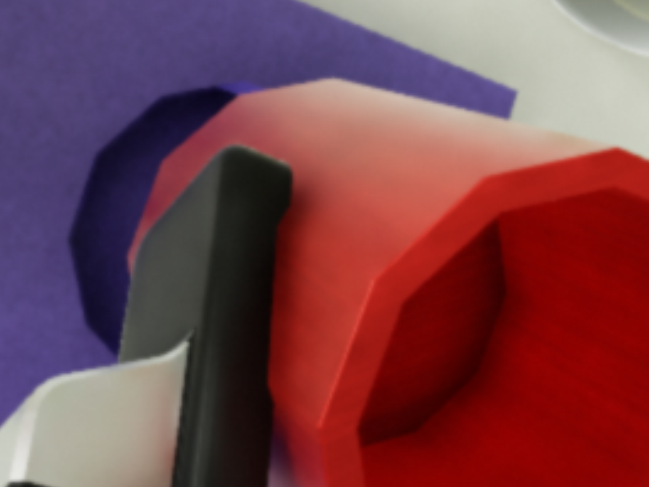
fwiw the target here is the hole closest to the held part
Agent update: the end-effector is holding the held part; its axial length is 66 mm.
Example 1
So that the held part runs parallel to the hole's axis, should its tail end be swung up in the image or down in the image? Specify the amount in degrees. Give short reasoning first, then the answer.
Leading end at (312, 264)
50 mm back along its center line: (494, 373)
If it were straight, that would be at (508, 314)
The difference has a component of 60.8 px down in the image
At about 11.02 px/mm, that's 60.8 / 11.02 = 5.5 mm
Its tail end leans asin(5.5 / 50) = 6° that way, so its leading end points up in the image
Answer: up, 6°

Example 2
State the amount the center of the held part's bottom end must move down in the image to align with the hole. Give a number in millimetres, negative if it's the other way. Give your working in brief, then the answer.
Leading end at (312, 264), hole at (233, 245)
Gap along the axis ≈ 30.9 mm
Pushed straight in, it lands at (234, 244)
Its miss has a component of 1.1 px up in the image
Scale that way ≈ 7.09 px/mm
Offset = 1.1 / 7.09 = 0.2 mm
Answer: +0.2
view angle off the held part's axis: 23°
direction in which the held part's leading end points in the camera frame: [-0.40, -0.18, 0.90]
